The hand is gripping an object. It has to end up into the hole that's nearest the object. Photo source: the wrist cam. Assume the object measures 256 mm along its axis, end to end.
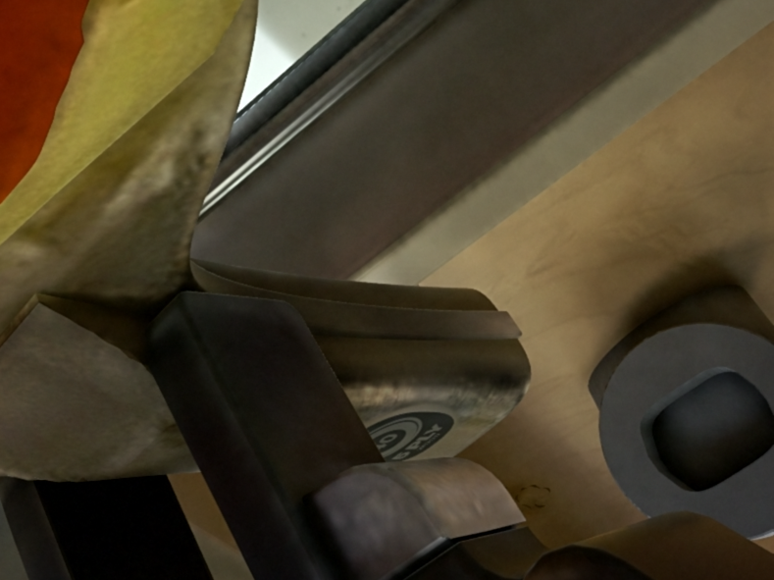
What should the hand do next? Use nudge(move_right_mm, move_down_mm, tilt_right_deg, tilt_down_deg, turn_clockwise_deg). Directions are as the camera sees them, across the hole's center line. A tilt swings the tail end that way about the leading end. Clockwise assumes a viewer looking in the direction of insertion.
nudge(11.4, 1.0, 4, -3, 0)
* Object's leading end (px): (448, 378)
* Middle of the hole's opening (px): (706, 429)
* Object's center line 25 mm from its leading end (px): (373, 373)
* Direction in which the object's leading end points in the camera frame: [0.64, 0.17, 0.75]
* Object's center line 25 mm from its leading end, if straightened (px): (382, 363)
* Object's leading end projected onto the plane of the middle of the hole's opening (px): (665, 427)
